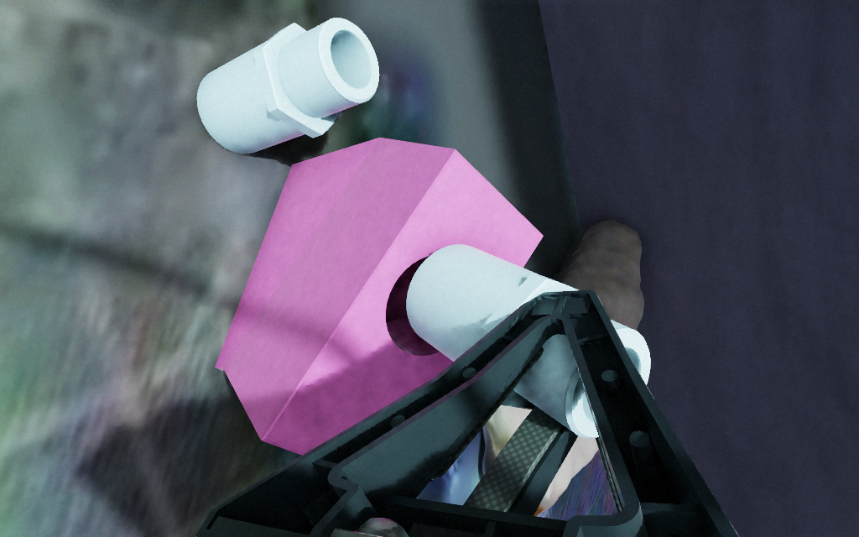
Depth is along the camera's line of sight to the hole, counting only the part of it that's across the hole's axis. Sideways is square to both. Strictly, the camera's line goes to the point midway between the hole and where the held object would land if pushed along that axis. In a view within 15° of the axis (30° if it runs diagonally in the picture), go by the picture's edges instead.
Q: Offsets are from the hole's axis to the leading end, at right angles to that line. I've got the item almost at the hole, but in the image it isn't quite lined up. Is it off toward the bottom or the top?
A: top
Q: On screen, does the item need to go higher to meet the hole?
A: No
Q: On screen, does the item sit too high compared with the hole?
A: Yes
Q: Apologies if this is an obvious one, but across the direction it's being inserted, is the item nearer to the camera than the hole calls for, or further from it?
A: further
